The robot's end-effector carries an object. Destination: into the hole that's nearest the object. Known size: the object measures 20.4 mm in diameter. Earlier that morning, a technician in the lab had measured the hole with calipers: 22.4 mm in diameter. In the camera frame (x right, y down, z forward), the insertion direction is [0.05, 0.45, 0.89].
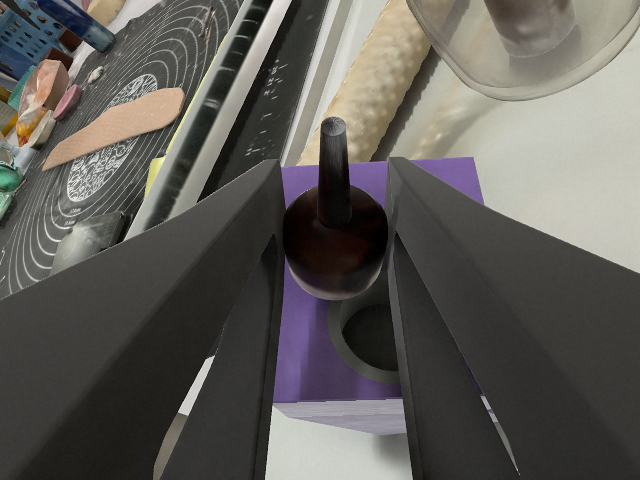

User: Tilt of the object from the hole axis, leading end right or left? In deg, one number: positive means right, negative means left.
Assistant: -0.9
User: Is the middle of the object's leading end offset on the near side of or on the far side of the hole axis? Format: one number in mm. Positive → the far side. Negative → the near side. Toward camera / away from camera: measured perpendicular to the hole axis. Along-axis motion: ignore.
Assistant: 10
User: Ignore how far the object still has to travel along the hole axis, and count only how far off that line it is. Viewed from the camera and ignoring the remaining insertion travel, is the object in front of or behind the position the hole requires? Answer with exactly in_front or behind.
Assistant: behind
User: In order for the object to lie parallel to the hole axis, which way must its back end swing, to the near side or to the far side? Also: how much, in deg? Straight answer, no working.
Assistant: 0.5° to the far side
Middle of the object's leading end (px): (334, 257)
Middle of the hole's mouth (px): (391, 318)
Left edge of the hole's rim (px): (339, 312)
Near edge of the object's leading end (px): (328, 302)
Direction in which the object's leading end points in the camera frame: [0.04, 0.45, 0.89]
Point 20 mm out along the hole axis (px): (401, 284)
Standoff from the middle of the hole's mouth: 6 mm
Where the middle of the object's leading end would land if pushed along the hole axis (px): (335, 269)
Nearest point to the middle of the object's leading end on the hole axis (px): (394, 309)
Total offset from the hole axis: 17 mm
